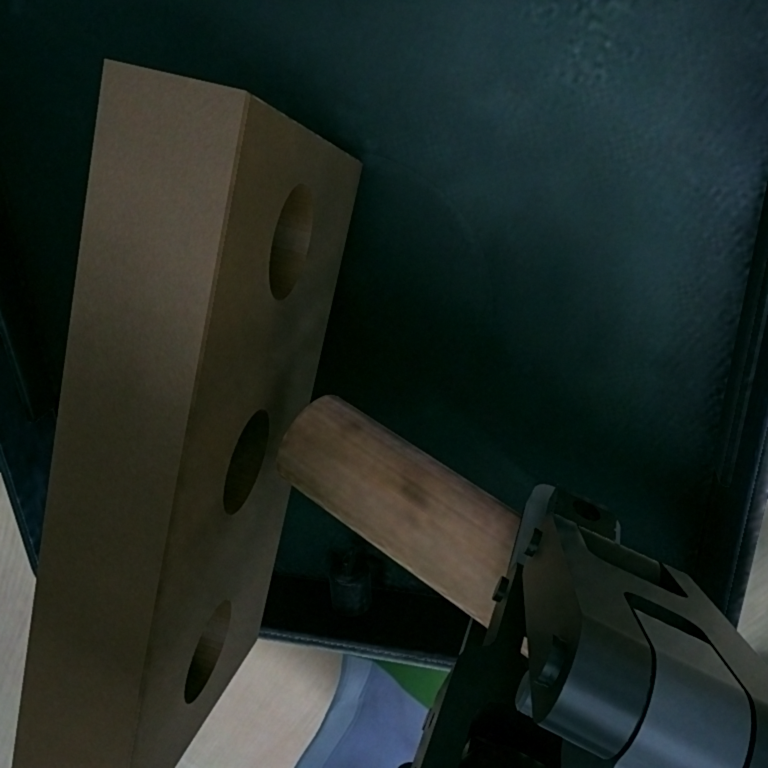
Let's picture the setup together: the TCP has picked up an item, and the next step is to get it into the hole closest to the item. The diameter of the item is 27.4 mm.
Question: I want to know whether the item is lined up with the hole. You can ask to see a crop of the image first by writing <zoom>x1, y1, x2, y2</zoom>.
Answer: <zoom>200, 240, 650, 690</zoom>
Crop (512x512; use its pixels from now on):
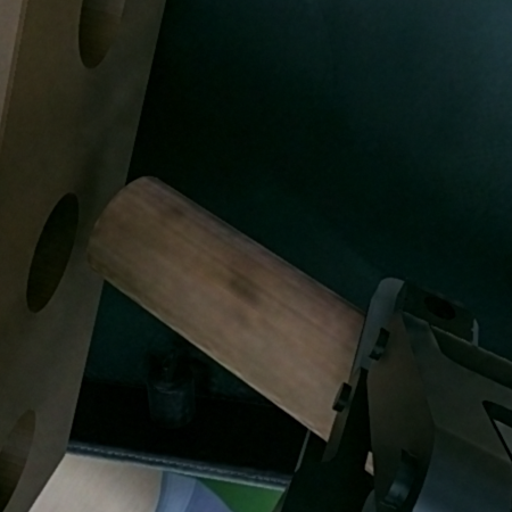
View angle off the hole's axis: 74°
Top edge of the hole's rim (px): (73, 192)
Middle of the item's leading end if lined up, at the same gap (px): (100, 266)
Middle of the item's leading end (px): (122, 221)
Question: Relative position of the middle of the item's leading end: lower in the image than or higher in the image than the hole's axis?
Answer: Higher
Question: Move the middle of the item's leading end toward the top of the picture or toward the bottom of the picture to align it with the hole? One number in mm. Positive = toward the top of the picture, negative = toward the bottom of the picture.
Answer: -11.6
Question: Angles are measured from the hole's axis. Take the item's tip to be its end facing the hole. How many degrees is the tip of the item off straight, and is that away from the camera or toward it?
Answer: 13°, away from the camera
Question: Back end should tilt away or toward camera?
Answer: away
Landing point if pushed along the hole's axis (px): (78, 209)
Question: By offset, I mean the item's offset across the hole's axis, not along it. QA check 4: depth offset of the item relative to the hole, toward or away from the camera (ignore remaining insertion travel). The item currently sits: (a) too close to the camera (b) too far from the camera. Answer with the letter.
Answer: b
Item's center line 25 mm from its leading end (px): (202, 276)
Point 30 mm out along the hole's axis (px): (175, 288)
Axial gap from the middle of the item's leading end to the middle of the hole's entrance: 11.6 mm
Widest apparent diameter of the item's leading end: 112 px
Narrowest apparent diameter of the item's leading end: 46 px
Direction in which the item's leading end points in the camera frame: [-0.79, -0.49, 0.36]
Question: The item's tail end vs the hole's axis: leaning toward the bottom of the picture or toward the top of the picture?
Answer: Down
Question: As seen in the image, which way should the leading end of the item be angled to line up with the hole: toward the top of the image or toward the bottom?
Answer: bottom
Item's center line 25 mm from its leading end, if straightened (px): (219, 250)
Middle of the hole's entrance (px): (54, 252)
